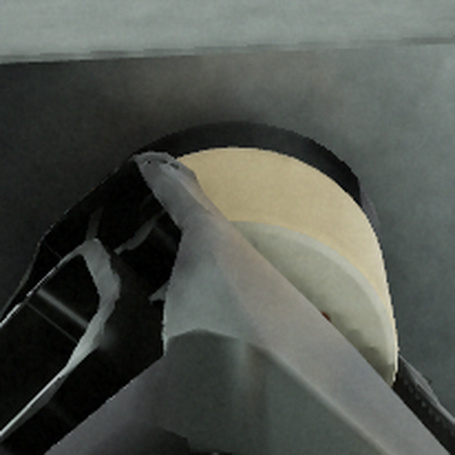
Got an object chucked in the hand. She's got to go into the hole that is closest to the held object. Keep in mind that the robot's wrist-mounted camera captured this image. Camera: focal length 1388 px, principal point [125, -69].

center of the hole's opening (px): [224, 267]
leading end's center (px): [237, 270]
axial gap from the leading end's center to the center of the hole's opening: 5.1 mm
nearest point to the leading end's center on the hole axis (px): [233, 299]
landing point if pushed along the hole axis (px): [227, 239]
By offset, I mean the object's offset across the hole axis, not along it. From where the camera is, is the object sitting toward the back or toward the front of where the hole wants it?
front
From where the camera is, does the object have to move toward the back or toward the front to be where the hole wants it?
back
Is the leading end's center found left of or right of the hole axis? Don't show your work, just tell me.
right
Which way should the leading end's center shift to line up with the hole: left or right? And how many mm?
left, 1.0 mm
